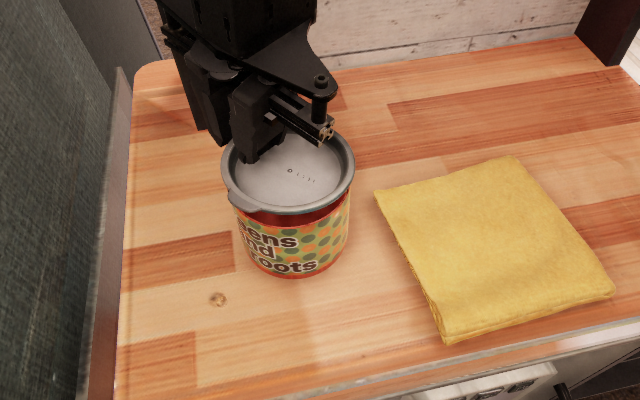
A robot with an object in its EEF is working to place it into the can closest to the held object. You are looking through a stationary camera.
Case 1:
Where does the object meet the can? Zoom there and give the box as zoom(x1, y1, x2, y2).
zoom(170, 80, 410, 320)
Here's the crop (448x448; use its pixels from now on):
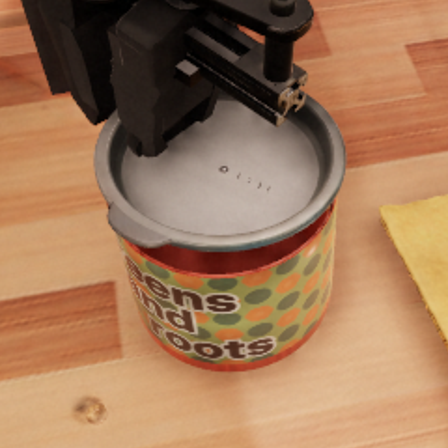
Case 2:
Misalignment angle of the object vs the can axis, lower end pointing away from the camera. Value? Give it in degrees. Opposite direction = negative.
-3.4
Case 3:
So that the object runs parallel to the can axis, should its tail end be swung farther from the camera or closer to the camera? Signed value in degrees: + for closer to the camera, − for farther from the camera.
3.4
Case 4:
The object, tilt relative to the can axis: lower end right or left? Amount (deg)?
3.2° left
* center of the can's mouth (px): [222, 180]
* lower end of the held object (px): [221, 167]
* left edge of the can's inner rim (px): [109, 192]
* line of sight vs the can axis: 39.9°
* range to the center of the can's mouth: 22.8 cm
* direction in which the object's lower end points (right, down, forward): [-0.04, 0.65, 0.76]
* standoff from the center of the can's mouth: 5.5 mm
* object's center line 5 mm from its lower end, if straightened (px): [220, 155]
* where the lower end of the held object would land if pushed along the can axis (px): [222, 180]
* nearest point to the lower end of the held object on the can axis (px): [221, 167]
